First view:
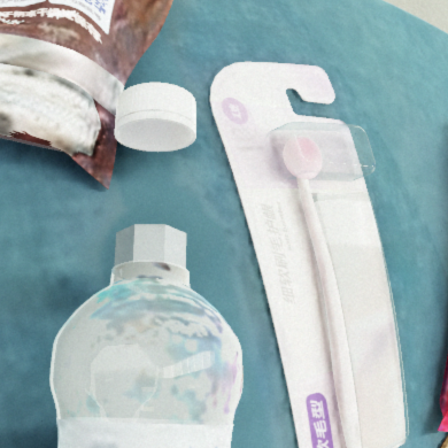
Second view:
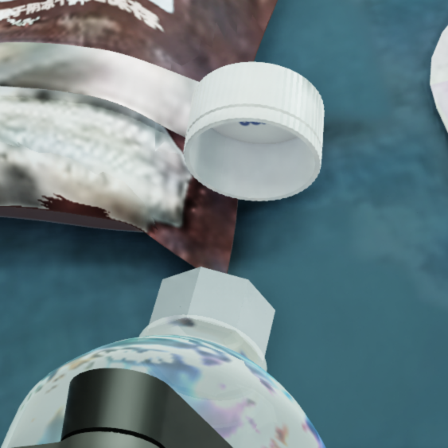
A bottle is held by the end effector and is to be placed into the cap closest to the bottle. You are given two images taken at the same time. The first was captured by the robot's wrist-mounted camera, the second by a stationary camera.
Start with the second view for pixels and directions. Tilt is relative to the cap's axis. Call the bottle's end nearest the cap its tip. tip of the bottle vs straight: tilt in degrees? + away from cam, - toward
+7.8°
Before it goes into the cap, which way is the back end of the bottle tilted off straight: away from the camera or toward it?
The back end is tilted 7.8° toward the camera.
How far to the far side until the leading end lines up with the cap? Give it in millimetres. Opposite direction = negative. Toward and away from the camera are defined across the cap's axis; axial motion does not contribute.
+5.8
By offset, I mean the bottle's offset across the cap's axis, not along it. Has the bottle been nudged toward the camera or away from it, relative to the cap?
Toward it
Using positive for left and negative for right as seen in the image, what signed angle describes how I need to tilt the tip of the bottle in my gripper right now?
6.3°
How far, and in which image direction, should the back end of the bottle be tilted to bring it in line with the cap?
6.3° to the right
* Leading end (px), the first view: (151, 237)
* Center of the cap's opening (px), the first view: (155, 136)
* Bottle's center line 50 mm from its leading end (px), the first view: (146, 383)
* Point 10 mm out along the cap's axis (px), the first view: (154, 159)
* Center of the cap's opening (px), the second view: (251, 160)
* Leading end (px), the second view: (214, 309)
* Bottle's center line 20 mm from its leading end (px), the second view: (193, 387)
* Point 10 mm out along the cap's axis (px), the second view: (247, 197)
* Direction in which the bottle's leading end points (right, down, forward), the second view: [0.22, -0.68, 0.70]
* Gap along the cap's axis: 42.6 mm
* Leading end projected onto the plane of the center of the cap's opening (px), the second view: (234, 142)
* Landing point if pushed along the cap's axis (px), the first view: (155, 128)
